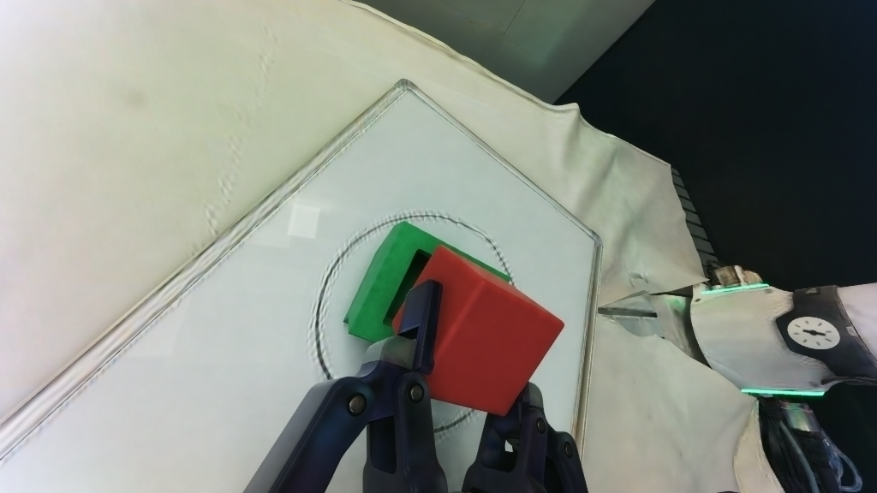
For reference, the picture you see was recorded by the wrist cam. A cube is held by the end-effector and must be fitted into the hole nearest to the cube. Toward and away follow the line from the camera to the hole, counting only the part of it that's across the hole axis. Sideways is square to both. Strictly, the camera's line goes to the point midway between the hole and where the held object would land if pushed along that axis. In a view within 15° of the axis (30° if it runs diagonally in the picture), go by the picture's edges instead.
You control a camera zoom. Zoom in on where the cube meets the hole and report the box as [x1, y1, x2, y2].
[360, 190, 550, 380]
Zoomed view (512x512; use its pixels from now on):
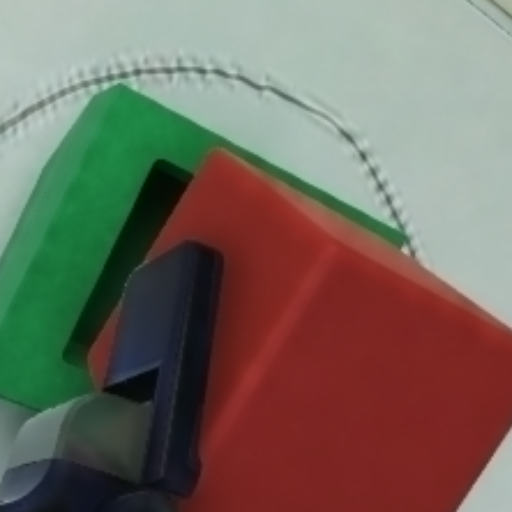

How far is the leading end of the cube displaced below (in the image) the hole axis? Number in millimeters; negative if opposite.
-5.1

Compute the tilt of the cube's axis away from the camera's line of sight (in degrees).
35

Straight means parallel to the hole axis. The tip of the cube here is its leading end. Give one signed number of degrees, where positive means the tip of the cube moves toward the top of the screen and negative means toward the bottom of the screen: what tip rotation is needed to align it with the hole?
-13

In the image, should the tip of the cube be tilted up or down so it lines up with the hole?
down

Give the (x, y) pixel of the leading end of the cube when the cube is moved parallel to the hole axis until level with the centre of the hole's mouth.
(206, 275)

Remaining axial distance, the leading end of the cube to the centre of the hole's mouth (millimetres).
25.4 mm

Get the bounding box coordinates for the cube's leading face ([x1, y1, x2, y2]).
[82, 142, 388, 426]

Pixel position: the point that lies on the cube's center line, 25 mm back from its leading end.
(294, 359)

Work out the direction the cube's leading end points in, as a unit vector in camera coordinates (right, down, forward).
[-0.32, -0.27, 0.91]

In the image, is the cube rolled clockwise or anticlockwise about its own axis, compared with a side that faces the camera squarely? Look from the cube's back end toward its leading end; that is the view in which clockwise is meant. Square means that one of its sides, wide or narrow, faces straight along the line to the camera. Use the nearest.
Anticlockwise

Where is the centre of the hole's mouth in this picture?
(202, 297)

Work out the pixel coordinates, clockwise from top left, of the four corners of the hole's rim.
(157, 155), (329, 243), (246, 434), (58, 359)

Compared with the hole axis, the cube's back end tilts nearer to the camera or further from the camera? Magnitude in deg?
9 degrees further

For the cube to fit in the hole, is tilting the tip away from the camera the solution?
Yes

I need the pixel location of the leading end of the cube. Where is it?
(244, 295)
